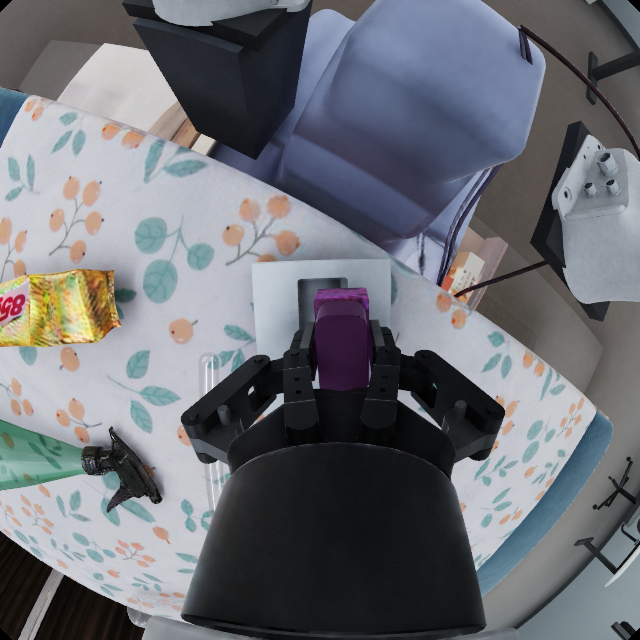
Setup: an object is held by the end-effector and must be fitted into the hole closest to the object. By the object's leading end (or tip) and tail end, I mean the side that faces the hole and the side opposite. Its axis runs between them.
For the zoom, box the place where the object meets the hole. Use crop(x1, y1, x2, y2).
crop(280, 240, 460, 420)
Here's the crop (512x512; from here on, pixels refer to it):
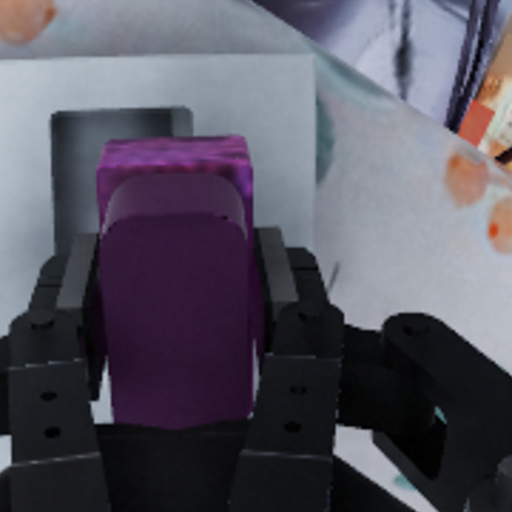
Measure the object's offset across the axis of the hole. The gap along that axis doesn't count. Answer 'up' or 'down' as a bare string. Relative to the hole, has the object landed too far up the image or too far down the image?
down
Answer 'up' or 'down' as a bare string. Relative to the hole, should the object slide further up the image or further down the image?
up
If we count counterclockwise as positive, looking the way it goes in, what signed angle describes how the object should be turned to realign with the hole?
-2.7°
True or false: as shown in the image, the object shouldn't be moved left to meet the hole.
False
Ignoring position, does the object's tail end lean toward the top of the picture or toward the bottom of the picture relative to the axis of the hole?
Down
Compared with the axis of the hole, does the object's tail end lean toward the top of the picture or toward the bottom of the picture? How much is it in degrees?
12.1° down
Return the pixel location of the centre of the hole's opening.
(125, 242)
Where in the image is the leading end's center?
(180, 264)
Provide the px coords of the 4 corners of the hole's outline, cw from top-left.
(49, 111), (192, 105), (195, 363), (60, 374)
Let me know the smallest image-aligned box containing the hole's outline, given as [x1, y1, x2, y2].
[49, 105, 195, 374]
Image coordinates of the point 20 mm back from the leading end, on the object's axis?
(179, 304)
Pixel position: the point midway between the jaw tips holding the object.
(179, 279)
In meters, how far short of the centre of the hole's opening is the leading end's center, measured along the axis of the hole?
Can't tell exactly at this size: probably 0.003 to 0.026 m. A closer look would settle it.
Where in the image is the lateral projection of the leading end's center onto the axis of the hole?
(132, 251)
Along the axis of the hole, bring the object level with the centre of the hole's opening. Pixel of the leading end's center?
(172, 255)
